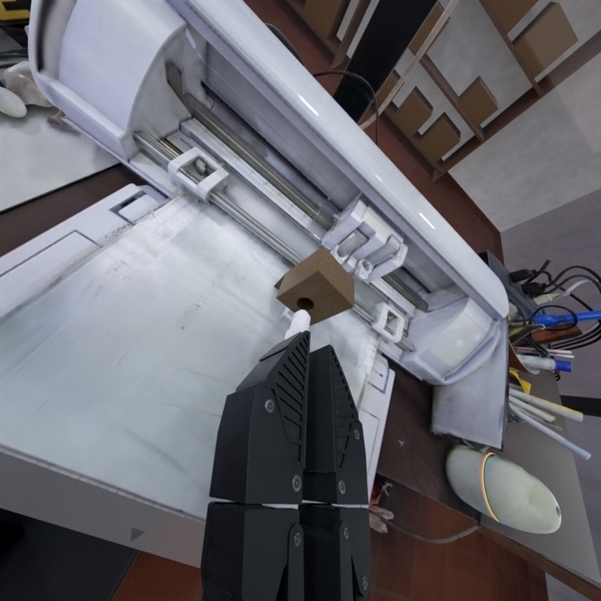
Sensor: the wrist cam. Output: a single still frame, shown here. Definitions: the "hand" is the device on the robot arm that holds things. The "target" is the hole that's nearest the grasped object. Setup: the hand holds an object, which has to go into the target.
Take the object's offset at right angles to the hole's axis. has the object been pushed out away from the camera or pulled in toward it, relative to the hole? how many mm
pulled in toward the camera, 6.2 mm
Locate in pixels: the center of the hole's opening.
(305, 304)
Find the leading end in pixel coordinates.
(303, 311)
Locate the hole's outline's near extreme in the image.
(306, 297)
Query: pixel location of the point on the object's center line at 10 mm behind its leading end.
(300, 322)
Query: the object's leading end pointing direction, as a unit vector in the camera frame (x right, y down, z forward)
[0.19, -0.79, 0.59]
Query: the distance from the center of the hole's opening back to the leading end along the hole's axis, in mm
14.7
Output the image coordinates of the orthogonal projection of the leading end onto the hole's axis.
(302, 316)
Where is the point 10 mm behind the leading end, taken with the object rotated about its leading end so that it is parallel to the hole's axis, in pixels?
(300, 321)
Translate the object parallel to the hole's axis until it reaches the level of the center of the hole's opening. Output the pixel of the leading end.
(306, 299)
